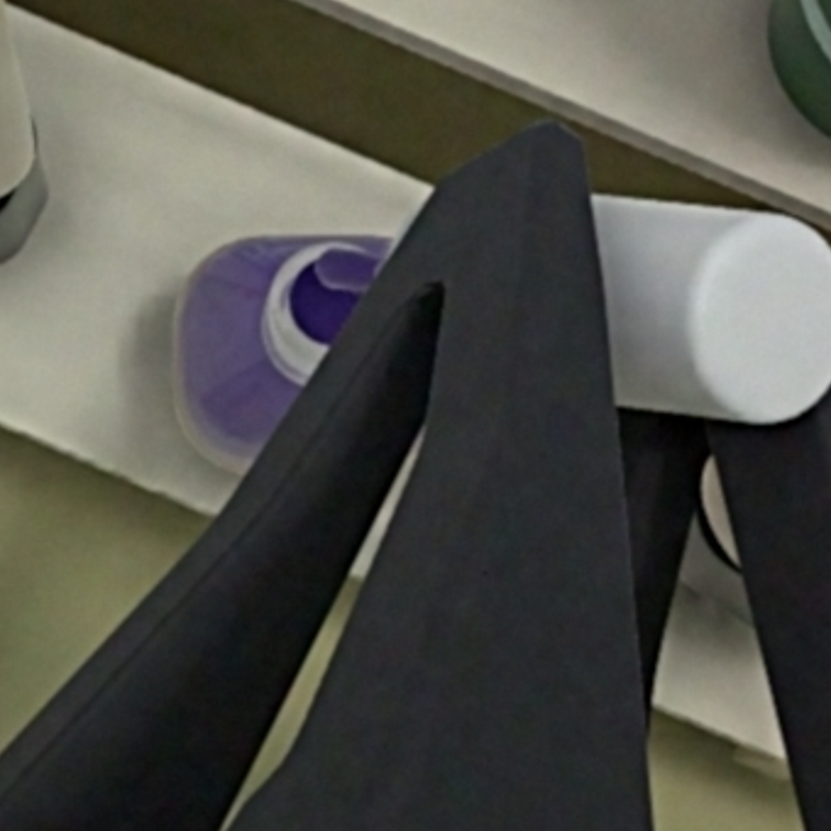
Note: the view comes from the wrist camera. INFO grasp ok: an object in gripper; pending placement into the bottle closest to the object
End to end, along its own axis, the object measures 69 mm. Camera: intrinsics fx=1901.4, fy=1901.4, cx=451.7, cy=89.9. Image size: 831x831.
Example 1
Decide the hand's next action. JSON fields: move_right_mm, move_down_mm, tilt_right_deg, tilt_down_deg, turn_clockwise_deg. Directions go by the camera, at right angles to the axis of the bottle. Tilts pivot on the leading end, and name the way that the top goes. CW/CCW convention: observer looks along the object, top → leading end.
{"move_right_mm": 0.9, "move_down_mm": 2.8, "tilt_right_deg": -23, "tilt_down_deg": -14, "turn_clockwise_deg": 0}
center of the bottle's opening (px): (335, 300)
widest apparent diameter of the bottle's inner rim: 91 px
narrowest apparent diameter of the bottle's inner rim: 88 px
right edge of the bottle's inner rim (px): (380, 301)
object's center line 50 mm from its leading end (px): (619, 300)
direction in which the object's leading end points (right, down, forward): [-0.50, 0.03, 0.87]
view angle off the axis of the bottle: 12°
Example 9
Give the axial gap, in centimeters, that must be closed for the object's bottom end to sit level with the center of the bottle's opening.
Can't tell exactly when looking along the axis: probably 0.00 to 0.60 cm. A look from the side would settle it.
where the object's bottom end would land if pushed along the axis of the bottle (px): (326, 272)
